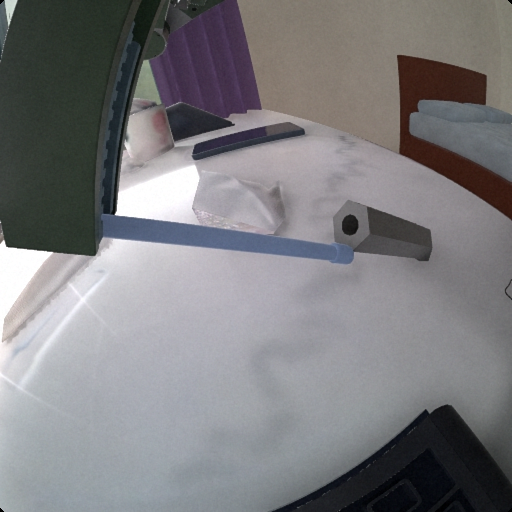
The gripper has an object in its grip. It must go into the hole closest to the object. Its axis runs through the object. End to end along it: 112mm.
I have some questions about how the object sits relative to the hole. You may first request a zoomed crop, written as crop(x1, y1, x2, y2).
crop(270, 200, 400, 330)
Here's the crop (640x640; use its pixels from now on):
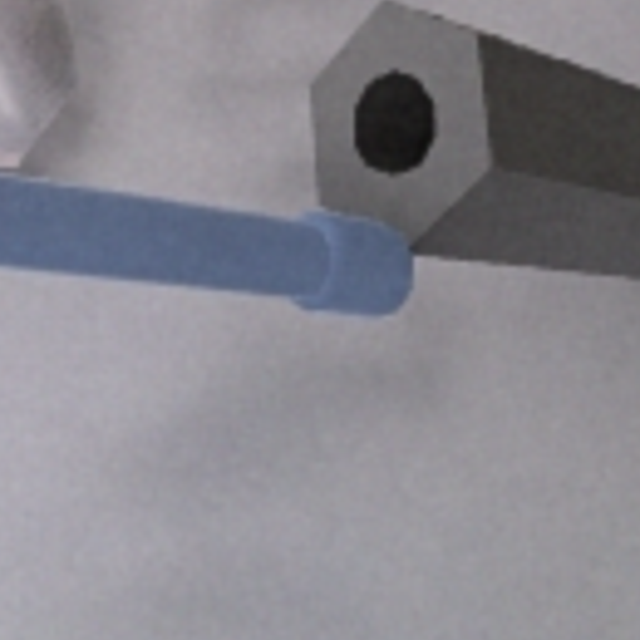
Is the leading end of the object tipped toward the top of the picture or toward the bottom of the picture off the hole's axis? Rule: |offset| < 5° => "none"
none
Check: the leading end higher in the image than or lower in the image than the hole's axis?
lower
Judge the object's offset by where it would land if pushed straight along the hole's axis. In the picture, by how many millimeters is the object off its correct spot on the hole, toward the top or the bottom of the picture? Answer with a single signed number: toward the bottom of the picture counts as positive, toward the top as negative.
+10.7 mm
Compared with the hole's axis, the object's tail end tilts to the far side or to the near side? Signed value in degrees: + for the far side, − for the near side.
5
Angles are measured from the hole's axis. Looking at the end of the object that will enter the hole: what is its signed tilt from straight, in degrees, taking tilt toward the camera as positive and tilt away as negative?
5°
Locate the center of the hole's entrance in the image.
(394, 122)
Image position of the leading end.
(383, 271)
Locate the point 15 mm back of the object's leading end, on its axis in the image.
(223, 245)
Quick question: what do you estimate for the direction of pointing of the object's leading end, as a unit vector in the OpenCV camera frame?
[0.90, 0.11, 0.41]
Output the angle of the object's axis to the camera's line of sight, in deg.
44
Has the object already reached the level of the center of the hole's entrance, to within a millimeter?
yes
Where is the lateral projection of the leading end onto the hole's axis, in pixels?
(386, 121)
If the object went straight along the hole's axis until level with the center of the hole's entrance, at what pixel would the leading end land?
(391, 272)
